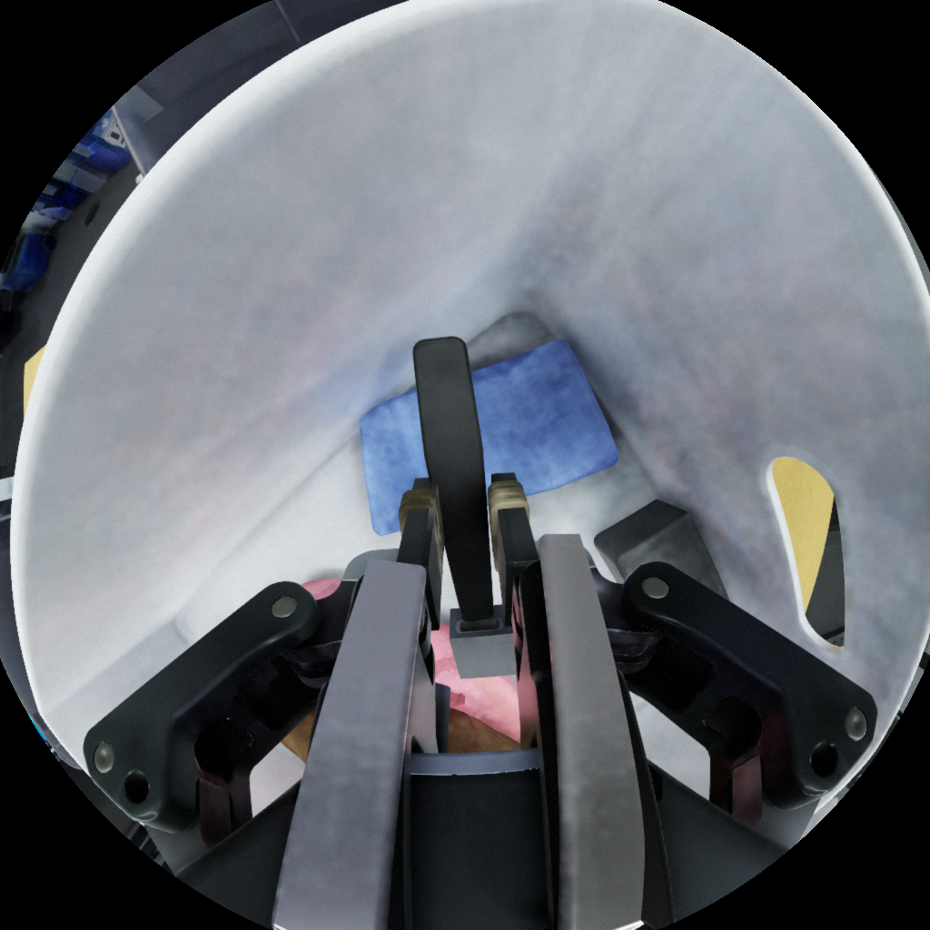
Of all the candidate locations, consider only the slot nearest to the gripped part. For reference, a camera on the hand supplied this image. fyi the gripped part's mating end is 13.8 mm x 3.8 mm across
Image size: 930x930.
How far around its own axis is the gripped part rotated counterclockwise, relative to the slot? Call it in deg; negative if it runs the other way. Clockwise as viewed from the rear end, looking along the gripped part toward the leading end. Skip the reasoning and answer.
7

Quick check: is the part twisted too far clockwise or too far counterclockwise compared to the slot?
counterclockwise

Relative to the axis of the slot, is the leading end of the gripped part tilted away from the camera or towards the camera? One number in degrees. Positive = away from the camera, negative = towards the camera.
1

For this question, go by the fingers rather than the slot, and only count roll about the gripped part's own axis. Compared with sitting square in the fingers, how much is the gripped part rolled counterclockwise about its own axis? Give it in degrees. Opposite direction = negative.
7

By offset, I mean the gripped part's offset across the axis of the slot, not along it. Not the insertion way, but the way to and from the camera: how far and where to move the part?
2.5 mm closer to the camera
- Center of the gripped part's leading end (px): (478, 617)
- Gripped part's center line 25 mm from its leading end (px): (472, 576)
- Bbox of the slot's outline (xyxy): [460, 618, 499, 632]
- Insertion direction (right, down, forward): [0.11, 0.88, 0.47]
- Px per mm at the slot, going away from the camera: 2.0
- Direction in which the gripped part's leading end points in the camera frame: [0.11, 0.87, 0.48]
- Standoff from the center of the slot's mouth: 1.7 mm
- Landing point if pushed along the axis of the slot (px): (478, 620)
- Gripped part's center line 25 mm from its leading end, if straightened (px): (472, 576)
